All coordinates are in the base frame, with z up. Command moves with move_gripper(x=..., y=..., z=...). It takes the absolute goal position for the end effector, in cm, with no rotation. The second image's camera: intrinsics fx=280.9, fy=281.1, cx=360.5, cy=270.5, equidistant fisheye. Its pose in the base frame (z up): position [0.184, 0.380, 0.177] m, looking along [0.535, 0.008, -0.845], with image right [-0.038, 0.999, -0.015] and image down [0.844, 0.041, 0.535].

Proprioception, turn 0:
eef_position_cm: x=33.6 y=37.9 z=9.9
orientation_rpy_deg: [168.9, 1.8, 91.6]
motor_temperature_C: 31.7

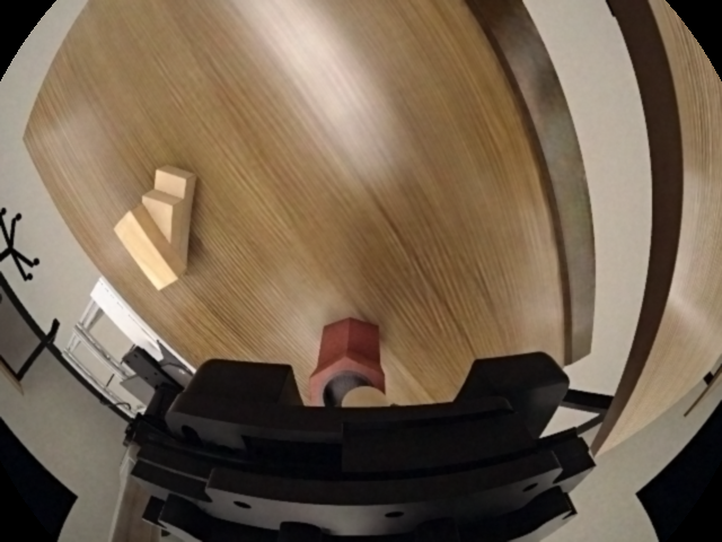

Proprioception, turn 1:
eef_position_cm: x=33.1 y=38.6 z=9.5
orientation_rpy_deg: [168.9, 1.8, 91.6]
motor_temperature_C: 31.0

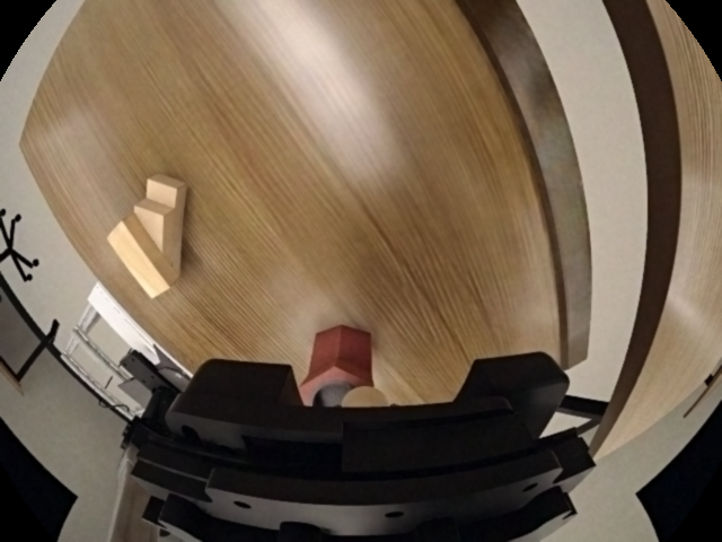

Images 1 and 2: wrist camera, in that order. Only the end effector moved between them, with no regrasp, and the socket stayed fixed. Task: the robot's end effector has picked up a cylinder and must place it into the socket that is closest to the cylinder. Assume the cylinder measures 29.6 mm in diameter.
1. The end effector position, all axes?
x=33.1 y=38.6 z=9.5
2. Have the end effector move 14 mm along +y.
move_gripper(x=33.1, y=40.0, z=9.5)
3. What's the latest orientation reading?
[168.9, 1.8, 91.6]
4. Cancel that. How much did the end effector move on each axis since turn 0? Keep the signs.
x=-0.5 y=0.7 z=-0.4
